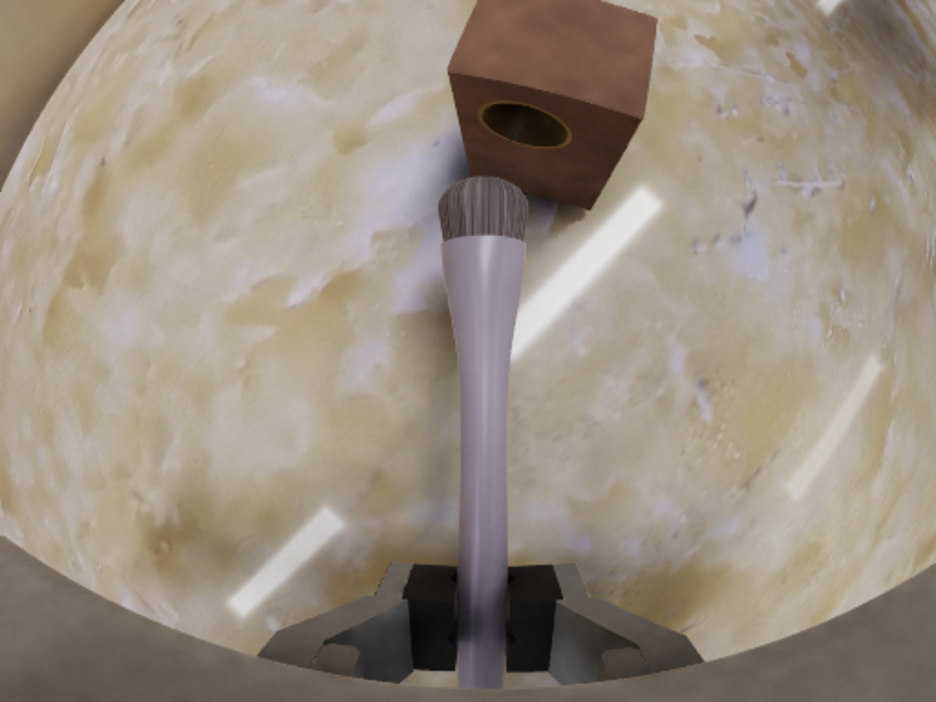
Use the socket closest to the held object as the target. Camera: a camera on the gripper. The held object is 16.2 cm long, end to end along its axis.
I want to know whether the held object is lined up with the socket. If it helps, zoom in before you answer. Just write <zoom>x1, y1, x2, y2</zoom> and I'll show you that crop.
<zoom>220, 0, 740, 520</zoom>
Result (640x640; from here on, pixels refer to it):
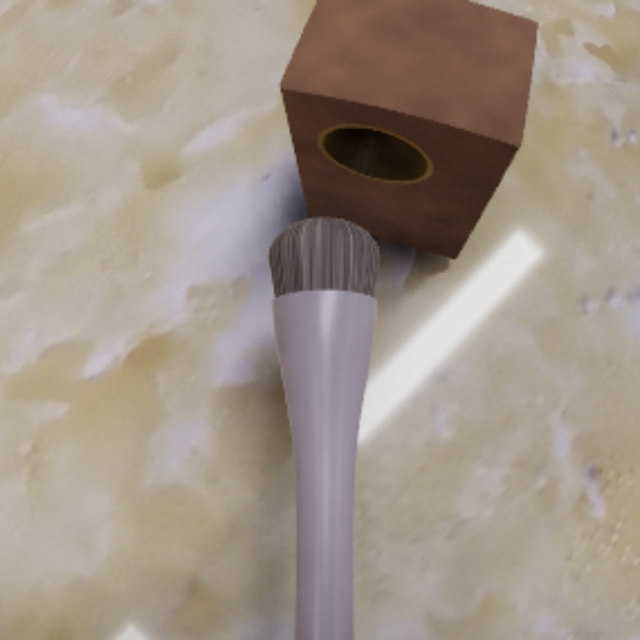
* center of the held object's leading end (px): [323, 221]
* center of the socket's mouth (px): [374, 155]
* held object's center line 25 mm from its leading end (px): [325, 381]
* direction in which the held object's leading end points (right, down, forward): [0.00, -1.00, 0.00]
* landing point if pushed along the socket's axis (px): [352, 132]

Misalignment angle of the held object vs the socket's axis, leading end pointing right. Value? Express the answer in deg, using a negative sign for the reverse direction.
-17

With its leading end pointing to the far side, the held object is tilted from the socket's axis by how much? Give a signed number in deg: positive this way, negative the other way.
2

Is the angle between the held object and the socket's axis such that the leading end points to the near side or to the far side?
far side

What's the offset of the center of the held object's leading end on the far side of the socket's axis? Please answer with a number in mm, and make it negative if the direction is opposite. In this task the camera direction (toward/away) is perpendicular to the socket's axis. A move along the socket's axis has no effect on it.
-5

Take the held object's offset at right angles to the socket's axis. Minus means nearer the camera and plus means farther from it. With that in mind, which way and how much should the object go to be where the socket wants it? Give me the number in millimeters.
+5 mm

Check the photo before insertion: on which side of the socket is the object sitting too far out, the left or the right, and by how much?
The left, 5 mm
